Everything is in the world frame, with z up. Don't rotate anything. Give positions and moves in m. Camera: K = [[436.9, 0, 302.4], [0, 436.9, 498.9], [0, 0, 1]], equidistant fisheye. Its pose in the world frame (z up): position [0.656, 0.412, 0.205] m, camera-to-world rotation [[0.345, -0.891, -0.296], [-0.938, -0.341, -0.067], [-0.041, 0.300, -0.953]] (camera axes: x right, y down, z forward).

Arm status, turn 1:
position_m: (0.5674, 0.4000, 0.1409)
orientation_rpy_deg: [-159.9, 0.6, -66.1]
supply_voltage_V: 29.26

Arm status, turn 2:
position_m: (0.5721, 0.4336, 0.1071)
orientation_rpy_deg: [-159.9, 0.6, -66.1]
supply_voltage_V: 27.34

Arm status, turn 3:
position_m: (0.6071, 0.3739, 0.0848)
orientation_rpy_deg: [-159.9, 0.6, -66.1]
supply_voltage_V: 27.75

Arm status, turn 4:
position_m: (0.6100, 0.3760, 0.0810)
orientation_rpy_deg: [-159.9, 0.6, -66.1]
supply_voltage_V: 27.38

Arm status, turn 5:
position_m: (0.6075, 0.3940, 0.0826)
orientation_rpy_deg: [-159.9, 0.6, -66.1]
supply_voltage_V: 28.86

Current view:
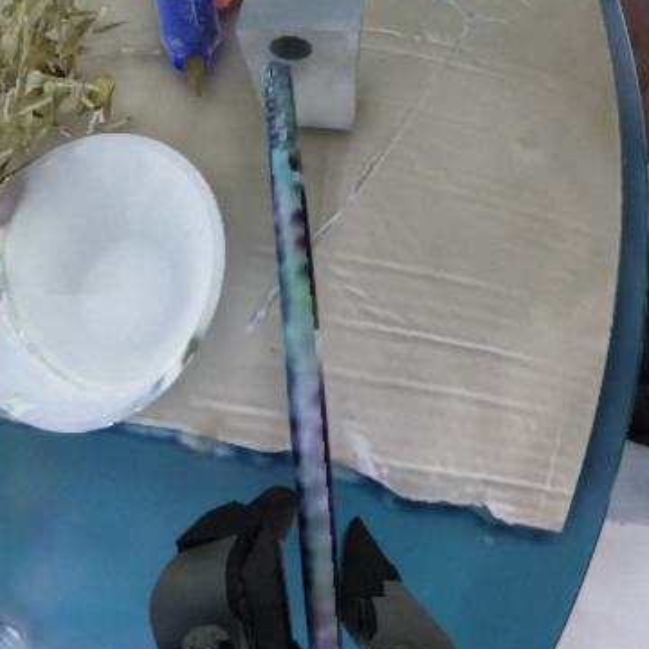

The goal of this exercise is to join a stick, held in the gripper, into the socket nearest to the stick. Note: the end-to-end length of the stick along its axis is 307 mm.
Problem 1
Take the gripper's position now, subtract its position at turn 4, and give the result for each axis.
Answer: (-0.0025, 0.0180, 0.0016)

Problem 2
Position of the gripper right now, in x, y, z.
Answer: (0.6075, 0.3940, 0.0826)

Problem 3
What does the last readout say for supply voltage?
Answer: 28.86 V
